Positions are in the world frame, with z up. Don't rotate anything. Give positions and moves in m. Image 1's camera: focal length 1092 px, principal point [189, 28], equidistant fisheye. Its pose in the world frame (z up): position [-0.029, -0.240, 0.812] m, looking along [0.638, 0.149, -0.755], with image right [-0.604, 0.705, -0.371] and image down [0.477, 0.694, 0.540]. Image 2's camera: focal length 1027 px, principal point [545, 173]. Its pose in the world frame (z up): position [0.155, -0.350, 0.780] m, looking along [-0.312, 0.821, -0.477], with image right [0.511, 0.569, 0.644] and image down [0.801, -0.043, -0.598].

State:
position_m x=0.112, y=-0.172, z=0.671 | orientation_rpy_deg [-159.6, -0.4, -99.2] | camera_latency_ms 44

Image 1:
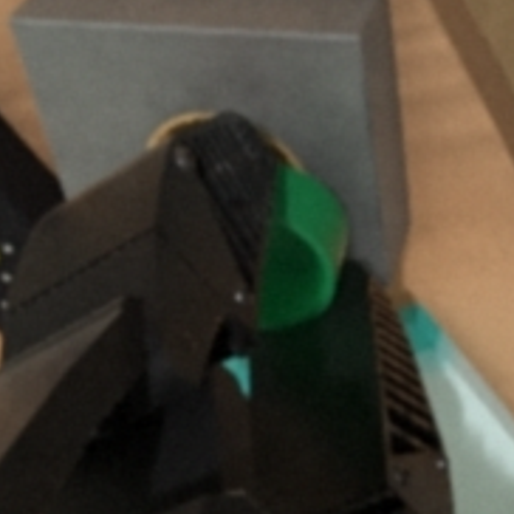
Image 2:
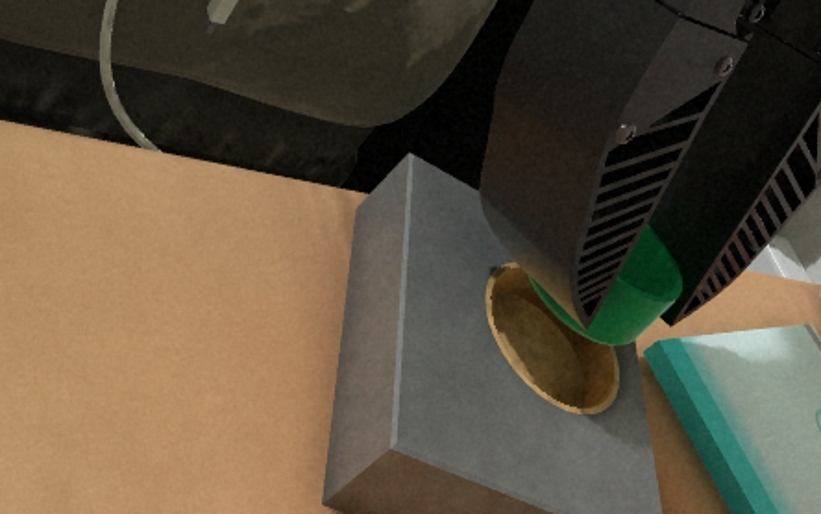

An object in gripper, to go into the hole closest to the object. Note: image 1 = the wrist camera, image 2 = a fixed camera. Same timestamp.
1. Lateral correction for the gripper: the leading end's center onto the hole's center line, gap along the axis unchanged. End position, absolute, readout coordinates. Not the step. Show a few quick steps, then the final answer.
Now at x=0.112, y=-0.172, z=0.671
Move by x=0.006, y=-0.009, z=0.000
x: 0.112 + 0.006 = 0.118
y: -0.172 - 0.009 = -0.181
z: 0.671 + 0.000 = 0.671
Answer: x=0.118, y=-0.181, z=0.671
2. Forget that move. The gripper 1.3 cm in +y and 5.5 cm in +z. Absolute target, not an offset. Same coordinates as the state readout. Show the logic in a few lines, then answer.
Now at x=0.112, y=-0.172, z=0.671
Move by x=0.000, y=0.013, z=0.055
x: 0.112 + 0.000 = 0.112
y: -0.172 + 0.013 = -0.159
z: 0.671 + 0.055 = 0.726
Answer: x=0.112, y=-0.159, z=0.726
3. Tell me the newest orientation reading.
[-159.6, -0.4, -99.2]
